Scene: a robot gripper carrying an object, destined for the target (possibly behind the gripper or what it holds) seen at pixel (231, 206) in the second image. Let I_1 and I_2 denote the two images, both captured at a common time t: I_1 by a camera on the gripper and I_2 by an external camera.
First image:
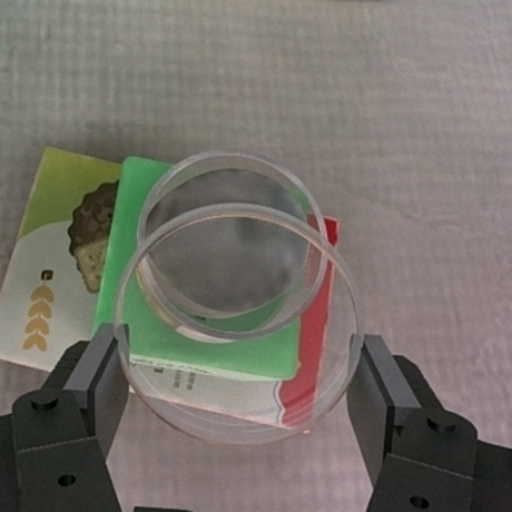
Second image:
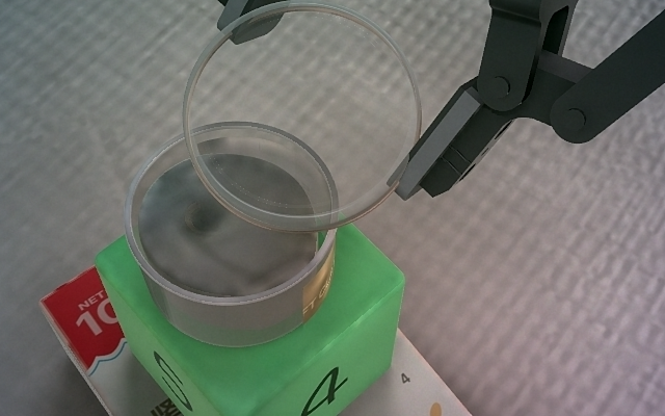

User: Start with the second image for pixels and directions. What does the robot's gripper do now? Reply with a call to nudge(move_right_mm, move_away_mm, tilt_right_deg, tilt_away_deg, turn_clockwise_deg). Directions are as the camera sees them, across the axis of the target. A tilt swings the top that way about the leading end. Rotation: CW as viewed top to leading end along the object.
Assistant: nudge(-20.9, -14.5, 5, 19, 0)
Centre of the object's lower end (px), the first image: [236, 316]
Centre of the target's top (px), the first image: [235, 238]
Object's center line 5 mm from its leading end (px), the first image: [237, 309]
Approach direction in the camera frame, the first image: [-0.15, 0.31, 0.94]
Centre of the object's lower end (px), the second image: [302, 117]
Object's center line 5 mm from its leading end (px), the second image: [301, 111]
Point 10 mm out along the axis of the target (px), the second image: [228, 185]
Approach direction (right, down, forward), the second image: [-0.01, 0.53, 0.85]
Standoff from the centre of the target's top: 1.83 cm
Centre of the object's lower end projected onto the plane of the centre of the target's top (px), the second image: [303, 156]
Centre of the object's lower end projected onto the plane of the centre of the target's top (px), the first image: [223, 323]
